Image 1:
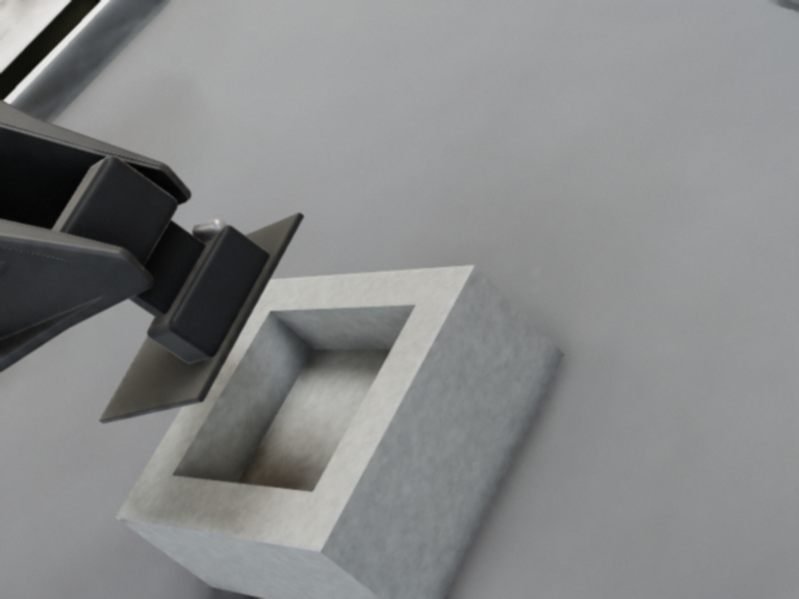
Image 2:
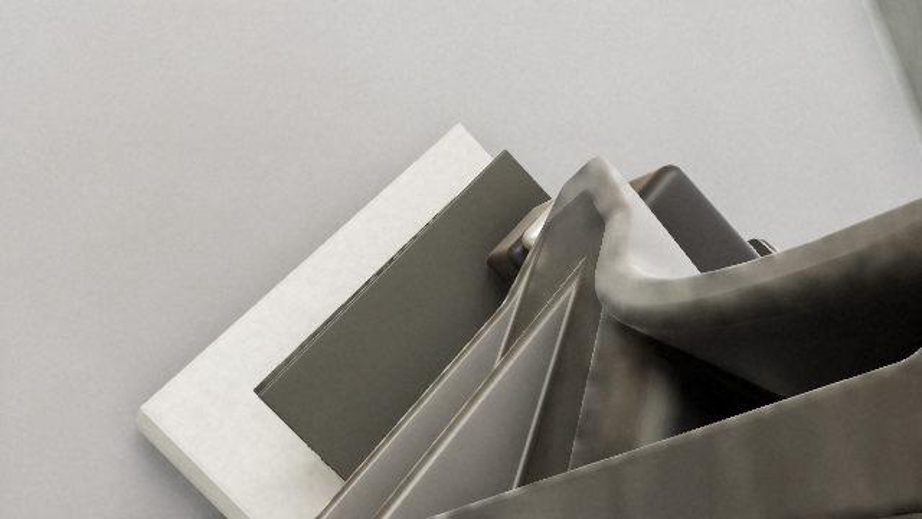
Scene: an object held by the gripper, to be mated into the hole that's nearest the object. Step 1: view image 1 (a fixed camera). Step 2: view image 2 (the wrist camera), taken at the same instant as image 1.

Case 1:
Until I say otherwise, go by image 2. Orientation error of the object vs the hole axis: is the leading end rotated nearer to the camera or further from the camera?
Further

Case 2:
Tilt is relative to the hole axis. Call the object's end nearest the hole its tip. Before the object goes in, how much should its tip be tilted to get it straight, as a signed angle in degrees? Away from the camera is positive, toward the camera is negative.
-8°

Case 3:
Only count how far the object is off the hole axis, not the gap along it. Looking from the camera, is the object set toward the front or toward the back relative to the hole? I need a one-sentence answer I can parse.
It is set toward the front.

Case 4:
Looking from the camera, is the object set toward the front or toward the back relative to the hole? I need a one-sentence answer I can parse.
It is set toward the front.

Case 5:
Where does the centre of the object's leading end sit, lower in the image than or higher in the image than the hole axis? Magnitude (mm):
2 mm lower

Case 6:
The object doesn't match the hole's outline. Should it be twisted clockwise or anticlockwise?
clockwise

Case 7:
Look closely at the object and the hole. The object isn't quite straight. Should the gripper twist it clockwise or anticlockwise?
clockwise

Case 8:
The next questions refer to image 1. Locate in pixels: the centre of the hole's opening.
(289, 393)

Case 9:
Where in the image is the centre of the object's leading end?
(200, 324)

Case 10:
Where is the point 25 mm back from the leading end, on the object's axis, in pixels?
(128, 275)

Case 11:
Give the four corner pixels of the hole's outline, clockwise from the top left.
(270, 310), (415, 304), (312, 491), (172, 475)

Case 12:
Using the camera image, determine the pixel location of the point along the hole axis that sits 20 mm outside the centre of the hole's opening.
(242, 353)

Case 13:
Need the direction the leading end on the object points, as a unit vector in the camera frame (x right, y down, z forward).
[0.75, 0.55, 0.37]

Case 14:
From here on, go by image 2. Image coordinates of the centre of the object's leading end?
(490, 370)

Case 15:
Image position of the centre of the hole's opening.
(451, 375)

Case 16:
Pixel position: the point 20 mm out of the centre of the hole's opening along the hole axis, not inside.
(484, 362)

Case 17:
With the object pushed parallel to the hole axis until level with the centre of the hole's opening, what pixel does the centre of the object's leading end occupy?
(433, 390)

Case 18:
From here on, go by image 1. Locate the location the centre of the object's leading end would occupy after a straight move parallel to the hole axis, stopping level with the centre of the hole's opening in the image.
(279, 390)

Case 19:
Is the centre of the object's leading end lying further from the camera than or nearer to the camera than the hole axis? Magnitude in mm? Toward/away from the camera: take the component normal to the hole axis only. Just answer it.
6 mm further

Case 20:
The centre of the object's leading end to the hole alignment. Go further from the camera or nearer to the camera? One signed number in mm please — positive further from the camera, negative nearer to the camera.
-6
